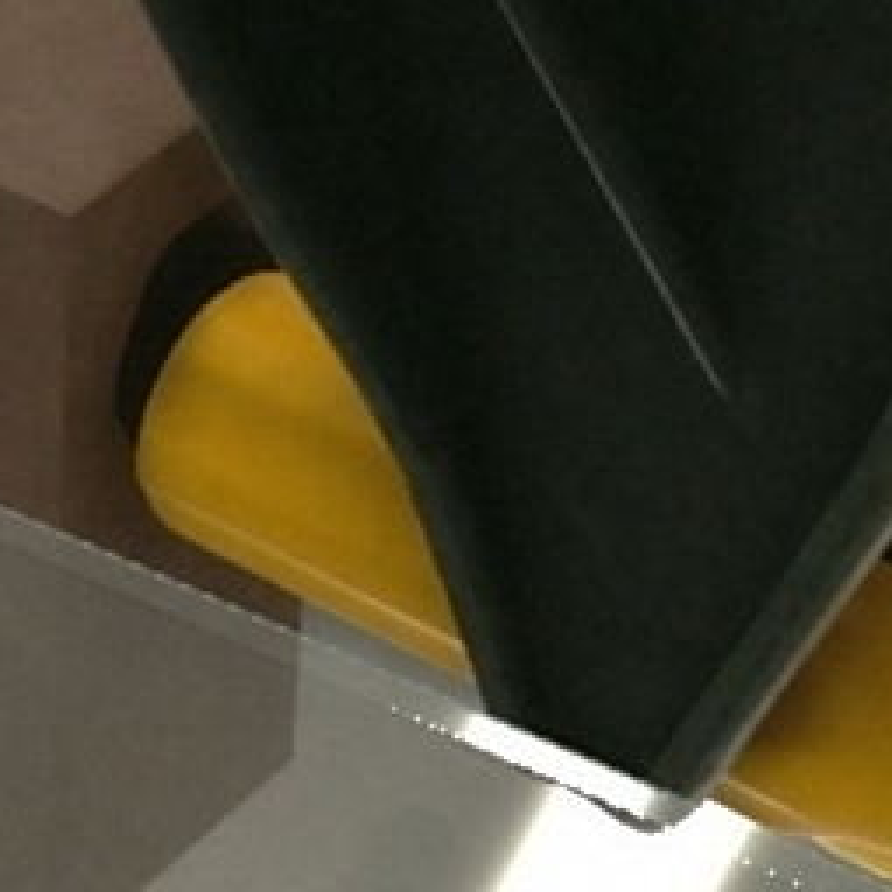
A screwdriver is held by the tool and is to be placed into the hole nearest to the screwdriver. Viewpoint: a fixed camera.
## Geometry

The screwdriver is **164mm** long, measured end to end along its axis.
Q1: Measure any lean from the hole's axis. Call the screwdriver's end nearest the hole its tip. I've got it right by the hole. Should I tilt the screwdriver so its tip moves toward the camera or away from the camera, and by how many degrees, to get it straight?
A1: Tip away from the camera, 2°
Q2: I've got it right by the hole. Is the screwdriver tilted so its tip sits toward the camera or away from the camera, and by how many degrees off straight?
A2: Tip toward the camera, 2°
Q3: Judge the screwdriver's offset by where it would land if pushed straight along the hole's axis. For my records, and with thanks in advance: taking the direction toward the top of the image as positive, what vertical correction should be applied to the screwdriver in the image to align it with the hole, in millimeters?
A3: +3.5 mm
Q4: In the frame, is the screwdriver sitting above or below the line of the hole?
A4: Below
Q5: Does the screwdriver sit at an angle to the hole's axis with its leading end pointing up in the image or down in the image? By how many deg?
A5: 2° up
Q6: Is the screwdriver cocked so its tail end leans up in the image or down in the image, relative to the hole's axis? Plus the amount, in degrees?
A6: 2° down
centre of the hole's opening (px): (200, 327)
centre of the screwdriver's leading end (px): (202, 388)
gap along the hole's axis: 2.1 mm
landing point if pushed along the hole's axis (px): (175, 376)
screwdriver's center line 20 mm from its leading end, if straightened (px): (462, 503)
